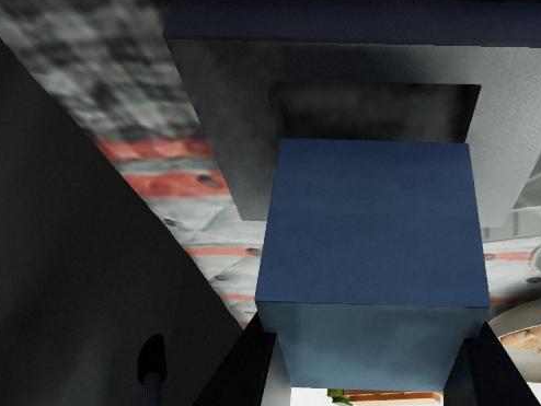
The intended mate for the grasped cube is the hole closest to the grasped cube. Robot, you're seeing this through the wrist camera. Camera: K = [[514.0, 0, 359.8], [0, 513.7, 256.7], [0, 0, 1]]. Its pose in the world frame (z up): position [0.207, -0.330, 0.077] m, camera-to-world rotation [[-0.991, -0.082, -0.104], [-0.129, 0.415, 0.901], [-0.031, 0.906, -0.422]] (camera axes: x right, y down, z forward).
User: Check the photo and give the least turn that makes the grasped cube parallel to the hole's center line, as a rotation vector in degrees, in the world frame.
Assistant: [-10, -1, 0]
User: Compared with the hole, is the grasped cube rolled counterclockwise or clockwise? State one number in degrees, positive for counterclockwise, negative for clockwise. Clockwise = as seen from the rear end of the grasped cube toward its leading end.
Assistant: 0
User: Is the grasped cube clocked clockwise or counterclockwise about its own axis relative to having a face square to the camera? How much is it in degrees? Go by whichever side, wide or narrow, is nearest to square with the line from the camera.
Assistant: clockwise, 1°
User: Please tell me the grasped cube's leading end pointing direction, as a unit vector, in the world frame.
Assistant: [-0.02, 0.17, -0.99]
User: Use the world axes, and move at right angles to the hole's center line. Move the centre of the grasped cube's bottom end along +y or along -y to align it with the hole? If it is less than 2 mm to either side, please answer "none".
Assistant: -y
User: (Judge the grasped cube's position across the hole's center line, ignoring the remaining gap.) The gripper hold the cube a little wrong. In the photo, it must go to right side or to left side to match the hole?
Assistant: Left side
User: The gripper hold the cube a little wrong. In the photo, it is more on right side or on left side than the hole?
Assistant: Right side
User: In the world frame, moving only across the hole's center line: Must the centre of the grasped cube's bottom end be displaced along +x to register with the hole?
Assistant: yes
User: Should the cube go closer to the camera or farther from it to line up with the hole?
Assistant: Closer
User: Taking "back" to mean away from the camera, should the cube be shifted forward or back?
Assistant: forward
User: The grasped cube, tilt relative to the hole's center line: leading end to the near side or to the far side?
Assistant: far side
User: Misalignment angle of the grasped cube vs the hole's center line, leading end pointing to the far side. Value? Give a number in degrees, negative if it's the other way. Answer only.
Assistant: 10
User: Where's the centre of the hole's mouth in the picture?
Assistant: (370, 149)
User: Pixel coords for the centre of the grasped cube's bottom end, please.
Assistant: (371, 202)
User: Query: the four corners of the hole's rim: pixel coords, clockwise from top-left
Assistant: (264, 79), (482, 84), (447, 200), (291, 196)
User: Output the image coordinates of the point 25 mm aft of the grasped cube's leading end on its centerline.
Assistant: (370, 259)
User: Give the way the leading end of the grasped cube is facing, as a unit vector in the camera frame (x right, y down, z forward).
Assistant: [0.03, -0.82, 0.57]
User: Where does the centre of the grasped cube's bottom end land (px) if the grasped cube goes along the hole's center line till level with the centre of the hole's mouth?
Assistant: (372, 185)
